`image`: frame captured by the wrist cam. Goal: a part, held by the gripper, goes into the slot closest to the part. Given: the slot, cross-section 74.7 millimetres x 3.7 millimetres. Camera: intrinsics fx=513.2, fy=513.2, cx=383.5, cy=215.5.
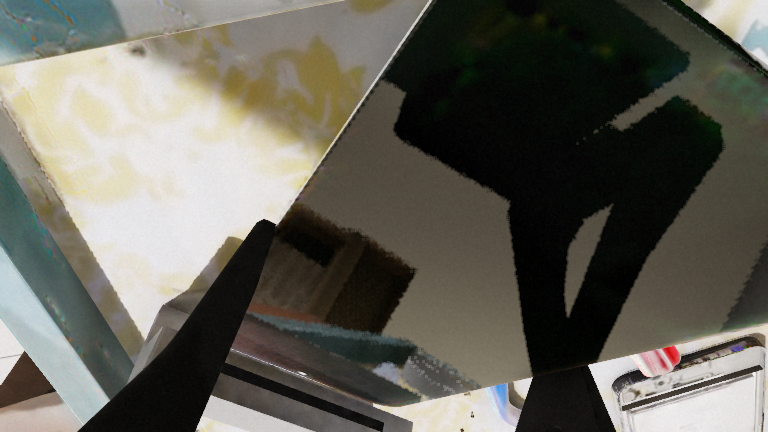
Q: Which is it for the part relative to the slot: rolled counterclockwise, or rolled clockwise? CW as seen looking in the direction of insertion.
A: Clockwise
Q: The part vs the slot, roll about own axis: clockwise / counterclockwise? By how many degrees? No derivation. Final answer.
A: Clockwise, 1.7 degrees
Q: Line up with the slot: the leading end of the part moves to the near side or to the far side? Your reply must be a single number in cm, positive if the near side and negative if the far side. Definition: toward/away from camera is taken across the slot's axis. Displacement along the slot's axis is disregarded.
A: -0.03
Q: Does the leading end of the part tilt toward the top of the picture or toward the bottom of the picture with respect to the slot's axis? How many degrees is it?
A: Up, 0.2 degrees
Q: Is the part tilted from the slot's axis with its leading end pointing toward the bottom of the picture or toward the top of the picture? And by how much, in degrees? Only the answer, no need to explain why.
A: Up, 0.2 degrees
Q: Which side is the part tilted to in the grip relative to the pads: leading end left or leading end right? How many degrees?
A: Right, 0.6 degrees
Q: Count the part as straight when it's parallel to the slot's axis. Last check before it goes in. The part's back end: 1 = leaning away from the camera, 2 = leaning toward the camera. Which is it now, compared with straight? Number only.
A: 2
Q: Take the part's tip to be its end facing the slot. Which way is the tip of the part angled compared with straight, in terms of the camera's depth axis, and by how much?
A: Away from the camera, 8.6°
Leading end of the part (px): (299, 372)
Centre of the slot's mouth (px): (298, 395)
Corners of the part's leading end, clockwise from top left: (217, 337), (376, 399), (374, 404), (215, 343)
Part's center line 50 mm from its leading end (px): (355, 343)
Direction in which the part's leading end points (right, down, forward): [-0.44, 0.40, 0.80]
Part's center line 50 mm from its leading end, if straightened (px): (376, 333)
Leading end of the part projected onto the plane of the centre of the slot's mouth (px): (290, 377)
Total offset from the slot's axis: 0.73 cm
